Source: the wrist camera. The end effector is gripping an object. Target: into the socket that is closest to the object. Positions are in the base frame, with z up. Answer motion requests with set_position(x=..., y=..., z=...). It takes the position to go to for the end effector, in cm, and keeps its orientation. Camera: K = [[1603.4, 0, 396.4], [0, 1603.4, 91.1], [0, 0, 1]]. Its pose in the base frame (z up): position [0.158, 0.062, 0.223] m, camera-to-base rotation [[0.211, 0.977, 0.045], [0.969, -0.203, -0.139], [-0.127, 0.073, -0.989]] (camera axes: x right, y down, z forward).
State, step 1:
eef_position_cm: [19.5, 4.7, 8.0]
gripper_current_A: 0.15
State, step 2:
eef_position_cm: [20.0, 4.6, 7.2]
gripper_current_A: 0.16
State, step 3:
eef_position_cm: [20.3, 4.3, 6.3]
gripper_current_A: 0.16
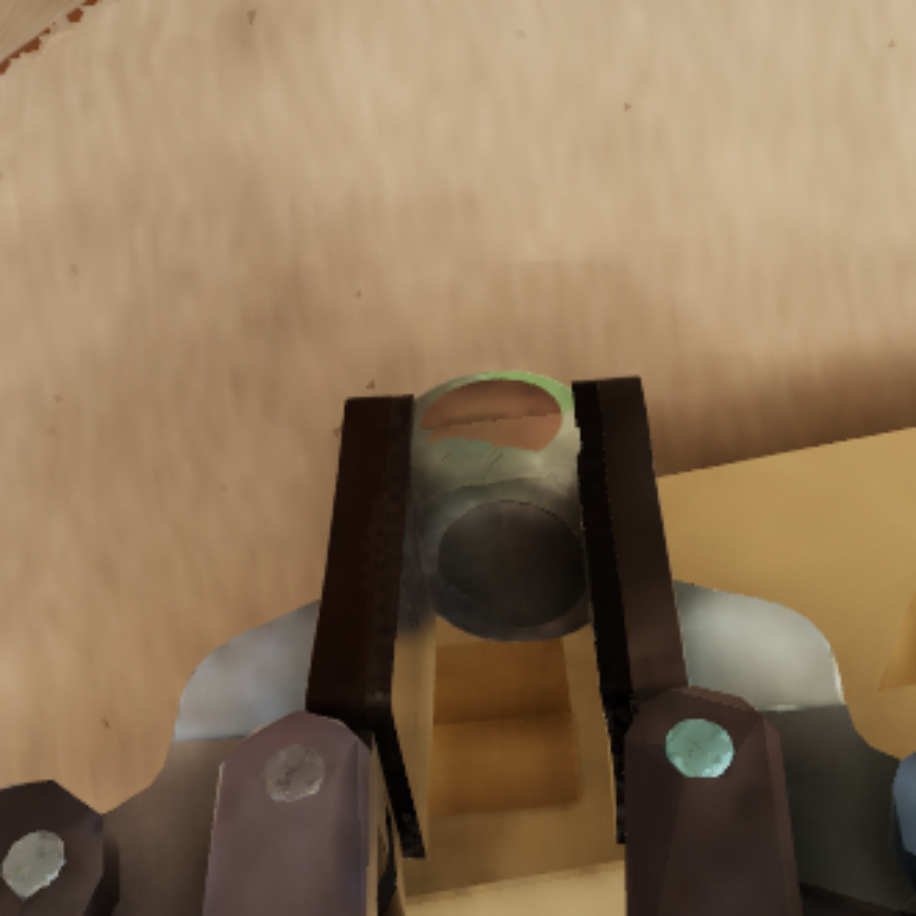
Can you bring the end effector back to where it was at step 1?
set_position(x=19.5, y=4.7, z=8.0)

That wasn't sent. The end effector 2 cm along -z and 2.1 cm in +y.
set_position(x=20.3, y=6.4, z=4.3)

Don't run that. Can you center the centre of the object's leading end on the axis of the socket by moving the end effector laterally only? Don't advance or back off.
set_position(x=20.4, y=3.4, z=6.6)
